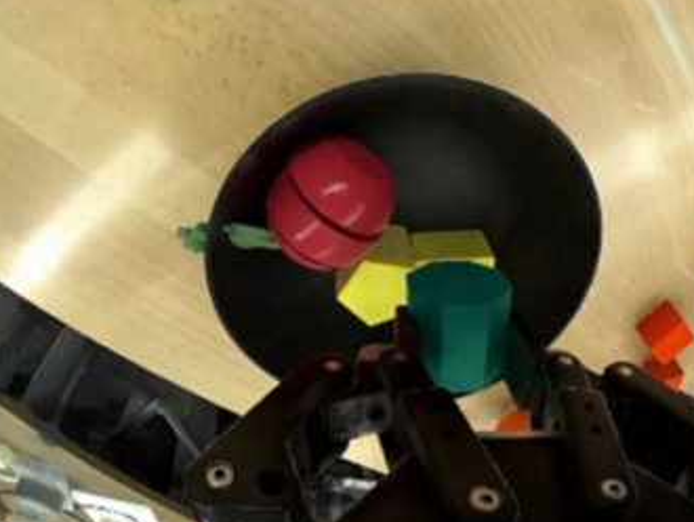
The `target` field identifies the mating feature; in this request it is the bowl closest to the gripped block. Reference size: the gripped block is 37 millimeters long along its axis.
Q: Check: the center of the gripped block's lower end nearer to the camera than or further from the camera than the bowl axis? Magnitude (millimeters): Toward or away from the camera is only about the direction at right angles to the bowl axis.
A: Further, 9.9 mm
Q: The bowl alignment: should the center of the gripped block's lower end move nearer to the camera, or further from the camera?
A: Nearer
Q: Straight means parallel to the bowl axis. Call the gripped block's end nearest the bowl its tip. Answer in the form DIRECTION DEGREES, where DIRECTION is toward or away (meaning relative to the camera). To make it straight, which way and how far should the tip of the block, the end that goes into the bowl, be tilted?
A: toward 13
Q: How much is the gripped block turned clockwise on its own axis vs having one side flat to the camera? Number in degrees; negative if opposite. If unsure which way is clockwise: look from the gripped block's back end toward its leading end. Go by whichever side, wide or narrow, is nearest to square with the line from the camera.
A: 17
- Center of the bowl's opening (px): (413, 284)
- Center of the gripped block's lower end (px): (448, 301)
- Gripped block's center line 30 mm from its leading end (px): (460, 340)
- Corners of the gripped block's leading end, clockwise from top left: (427, 261), (472, 259), (468, 337), (427, 339)
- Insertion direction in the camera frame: [-0.09, -0.66, 0.75]
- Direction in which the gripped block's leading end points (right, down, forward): [-0.01, -0.49, 0.87]
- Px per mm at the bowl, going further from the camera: 1.9
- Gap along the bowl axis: 5.3 mm
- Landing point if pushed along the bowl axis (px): (446, 293)
